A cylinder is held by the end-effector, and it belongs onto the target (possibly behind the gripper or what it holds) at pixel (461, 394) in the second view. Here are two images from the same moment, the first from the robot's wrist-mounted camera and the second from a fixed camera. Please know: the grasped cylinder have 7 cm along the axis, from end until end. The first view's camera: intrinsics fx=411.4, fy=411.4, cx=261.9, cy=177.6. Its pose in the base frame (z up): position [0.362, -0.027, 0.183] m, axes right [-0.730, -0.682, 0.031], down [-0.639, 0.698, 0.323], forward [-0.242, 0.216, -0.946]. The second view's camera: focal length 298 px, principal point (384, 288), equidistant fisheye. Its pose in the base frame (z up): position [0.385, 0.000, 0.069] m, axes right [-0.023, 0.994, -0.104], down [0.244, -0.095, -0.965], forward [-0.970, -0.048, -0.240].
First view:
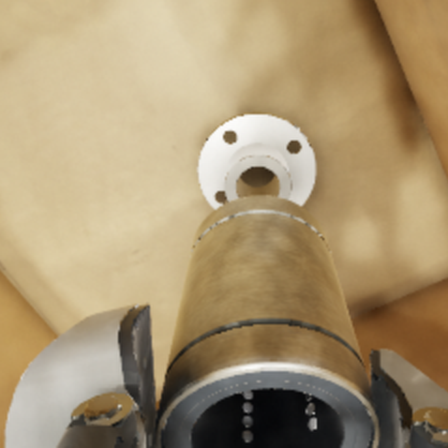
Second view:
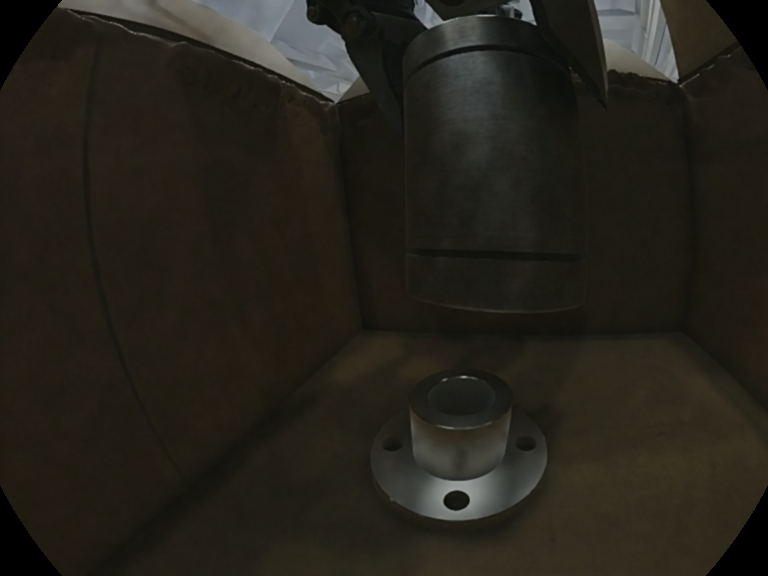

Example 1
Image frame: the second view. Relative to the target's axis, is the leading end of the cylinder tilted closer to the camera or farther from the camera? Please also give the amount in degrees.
7° closer

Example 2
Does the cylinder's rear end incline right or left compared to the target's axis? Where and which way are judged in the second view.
right

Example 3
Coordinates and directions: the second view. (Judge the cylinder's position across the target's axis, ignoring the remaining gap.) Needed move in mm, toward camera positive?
15.4 mm

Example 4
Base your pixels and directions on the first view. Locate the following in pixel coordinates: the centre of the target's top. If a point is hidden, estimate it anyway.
(258, 187)

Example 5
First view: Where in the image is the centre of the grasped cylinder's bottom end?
(259, 253)

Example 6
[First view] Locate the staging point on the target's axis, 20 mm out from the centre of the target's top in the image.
(259, 206)

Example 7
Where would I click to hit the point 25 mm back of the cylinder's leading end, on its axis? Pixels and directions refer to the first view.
(261, 301)

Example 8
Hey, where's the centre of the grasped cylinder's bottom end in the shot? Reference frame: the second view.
(495, 292)

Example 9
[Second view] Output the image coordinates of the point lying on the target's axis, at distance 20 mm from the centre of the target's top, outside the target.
(461, 326)

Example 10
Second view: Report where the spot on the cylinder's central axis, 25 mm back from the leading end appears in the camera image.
(496, 204)

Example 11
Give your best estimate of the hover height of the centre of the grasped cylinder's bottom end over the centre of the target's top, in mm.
23.8

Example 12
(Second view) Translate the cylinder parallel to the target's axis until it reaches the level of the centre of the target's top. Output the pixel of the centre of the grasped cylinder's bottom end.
(493, 366)

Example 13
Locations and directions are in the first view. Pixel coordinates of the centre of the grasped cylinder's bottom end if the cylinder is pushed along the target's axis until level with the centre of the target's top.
(258, 226)
